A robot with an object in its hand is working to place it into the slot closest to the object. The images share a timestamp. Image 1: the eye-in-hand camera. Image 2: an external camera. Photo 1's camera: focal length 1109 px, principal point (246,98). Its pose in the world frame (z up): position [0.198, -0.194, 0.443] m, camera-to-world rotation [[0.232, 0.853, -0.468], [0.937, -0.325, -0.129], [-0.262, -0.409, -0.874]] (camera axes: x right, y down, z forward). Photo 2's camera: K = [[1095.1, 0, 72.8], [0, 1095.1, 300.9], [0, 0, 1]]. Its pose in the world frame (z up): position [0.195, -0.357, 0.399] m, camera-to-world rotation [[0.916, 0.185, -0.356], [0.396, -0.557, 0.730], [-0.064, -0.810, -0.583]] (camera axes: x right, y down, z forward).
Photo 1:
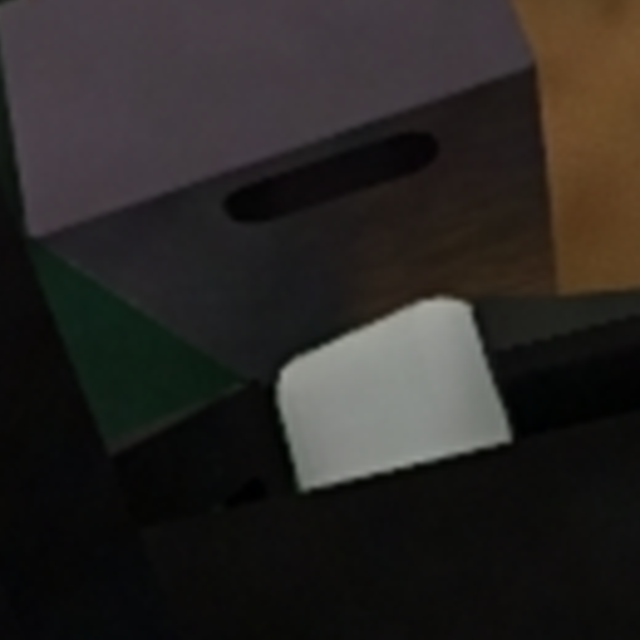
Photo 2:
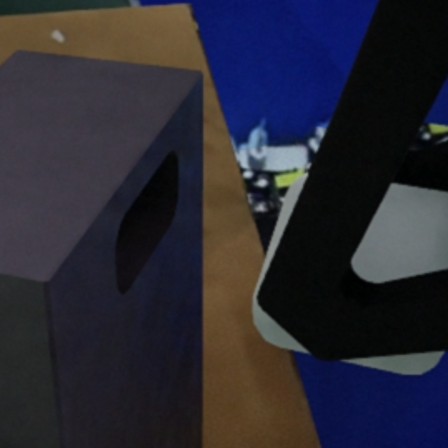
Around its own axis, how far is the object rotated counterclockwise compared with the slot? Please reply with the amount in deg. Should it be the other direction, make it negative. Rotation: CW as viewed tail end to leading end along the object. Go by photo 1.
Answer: 25
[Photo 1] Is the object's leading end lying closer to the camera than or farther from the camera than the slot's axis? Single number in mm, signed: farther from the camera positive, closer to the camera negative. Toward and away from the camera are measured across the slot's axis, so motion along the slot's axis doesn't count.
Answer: 1.8
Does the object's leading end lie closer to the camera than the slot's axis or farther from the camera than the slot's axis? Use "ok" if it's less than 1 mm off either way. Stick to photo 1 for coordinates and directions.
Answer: Farther
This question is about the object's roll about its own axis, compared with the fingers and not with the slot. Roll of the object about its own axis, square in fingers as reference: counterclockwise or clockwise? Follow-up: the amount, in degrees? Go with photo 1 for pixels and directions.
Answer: 23° counterclockwise
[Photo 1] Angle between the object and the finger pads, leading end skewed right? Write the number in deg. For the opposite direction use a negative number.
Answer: -3
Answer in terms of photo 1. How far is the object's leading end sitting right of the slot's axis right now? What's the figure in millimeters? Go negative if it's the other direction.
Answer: -0.6
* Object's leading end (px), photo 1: (371,329)
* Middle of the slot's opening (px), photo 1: (331,179)
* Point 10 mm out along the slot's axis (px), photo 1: (350,245)
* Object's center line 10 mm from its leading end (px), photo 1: (393,404)
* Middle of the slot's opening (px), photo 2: (149,220)
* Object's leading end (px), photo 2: (270,252)
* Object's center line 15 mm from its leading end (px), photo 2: (361,269)
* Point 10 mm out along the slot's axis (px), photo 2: (205,229)
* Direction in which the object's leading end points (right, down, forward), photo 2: [-0.92, -0.20, 0.34]
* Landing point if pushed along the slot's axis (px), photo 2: (147,231)
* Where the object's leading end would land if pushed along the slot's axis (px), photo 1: (328,185)
